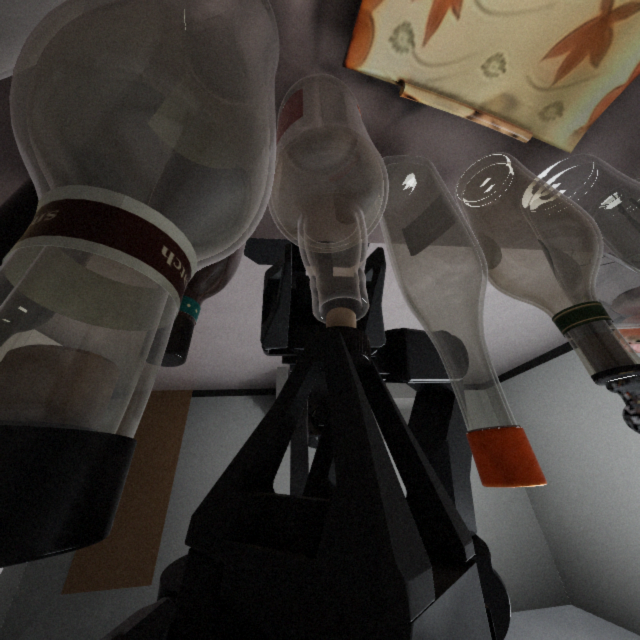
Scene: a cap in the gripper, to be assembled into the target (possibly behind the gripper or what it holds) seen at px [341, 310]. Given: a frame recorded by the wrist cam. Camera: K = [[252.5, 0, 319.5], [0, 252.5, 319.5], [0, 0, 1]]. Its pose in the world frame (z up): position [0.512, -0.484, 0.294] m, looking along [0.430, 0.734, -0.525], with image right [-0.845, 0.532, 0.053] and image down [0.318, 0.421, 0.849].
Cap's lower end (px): (341, 315)
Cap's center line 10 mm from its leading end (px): (340, 331)
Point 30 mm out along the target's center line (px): (347, 364)
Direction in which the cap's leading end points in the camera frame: [0.06, -0.83, 0.55]
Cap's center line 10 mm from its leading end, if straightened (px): (343, 332)
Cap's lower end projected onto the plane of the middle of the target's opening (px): (340, 310)
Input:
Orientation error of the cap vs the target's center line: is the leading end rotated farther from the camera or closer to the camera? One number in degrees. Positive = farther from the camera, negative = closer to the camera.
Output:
2
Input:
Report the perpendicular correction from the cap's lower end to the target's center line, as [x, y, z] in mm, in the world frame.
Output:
[-0.1, 0.2, 0.0]
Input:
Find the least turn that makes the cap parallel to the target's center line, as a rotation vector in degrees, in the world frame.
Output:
[-5, -5, 0]
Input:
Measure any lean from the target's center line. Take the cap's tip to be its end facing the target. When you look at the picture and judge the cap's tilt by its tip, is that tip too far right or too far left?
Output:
The tip is too far right.
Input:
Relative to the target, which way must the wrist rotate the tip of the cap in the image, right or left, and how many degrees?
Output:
Left, 6 degrees
